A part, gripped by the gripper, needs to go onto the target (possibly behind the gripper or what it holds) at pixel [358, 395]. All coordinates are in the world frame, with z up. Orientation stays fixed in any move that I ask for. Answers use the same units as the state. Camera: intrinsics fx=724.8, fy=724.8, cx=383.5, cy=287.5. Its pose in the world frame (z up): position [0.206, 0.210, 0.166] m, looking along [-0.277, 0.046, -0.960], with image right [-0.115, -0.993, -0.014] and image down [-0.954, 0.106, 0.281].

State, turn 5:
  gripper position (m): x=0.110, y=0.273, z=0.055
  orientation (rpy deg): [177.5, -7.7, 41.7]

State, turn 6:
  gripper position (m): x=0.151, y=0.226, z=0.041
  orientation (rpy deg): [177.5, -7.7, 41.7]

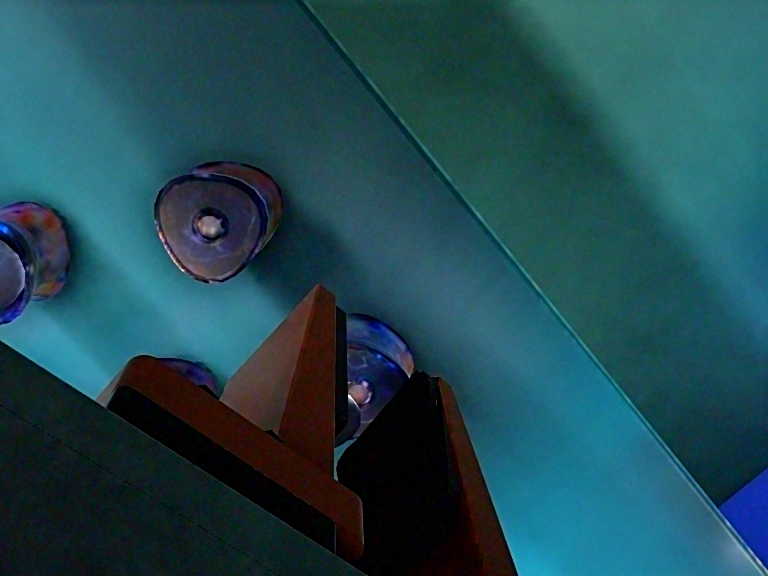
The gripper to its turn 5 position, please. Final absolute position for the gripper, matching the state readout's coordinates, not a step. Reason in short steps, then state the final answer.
Now at x=0.151, y=0.226, z=0.041
Move by x=-0.041, y=0.047, z=0.014
x: 0.151 - 0.041 = 0.110
y: 0.226 + 0.047 = 0.273
z: 0.041 + 0.014 = 0.055
Final answer: x=0.110, y=0.273, z=0.055
